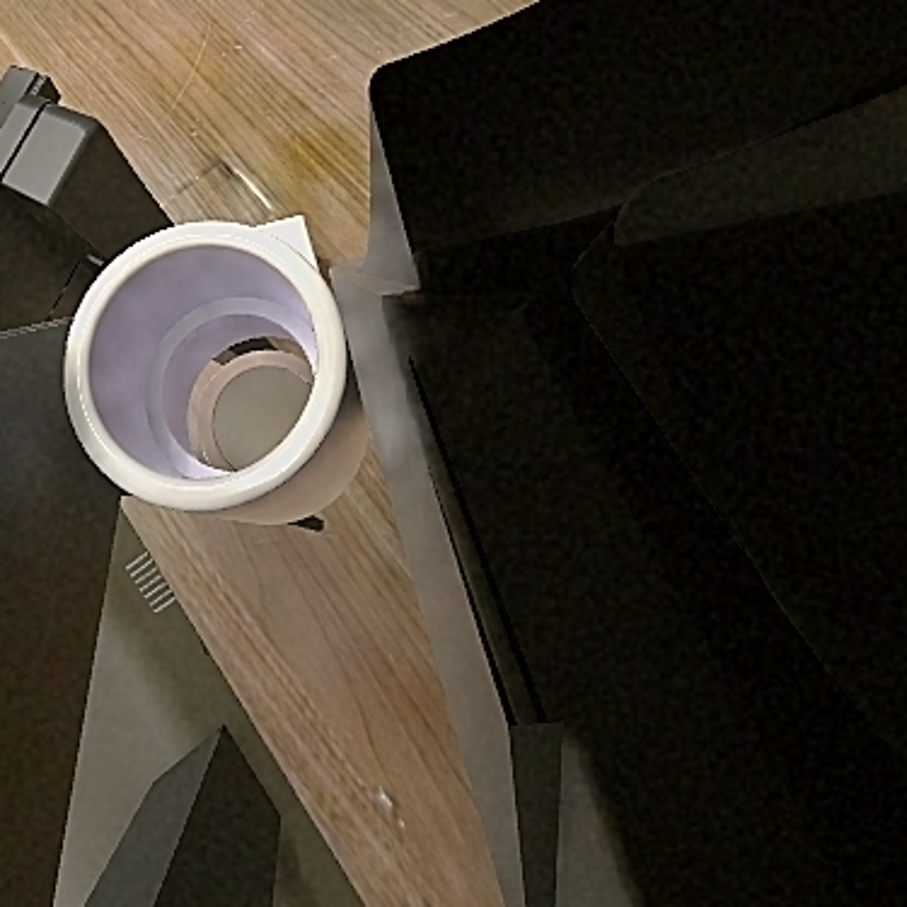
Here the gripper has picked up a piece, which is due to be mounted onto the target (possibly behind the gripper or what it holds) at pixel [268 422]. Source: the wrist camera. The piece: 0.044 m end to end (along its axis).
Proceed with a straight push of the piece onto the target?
Not yet. Tilt the piece's back end 7 degrees to the right and 4 degrees toward the bottom of the picture, pivoting on its lower end. Then push it straight on.
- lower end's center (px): (266, 416)
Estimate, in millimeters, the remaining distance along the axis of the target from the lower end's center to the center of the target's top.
Can't tell exactly when looking along the axis: roughly 3 to 17 mm. A look from the side would settle it.
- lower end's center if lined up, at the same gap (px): (264, 415)
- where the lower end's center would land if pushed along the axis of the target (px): (270, 423)
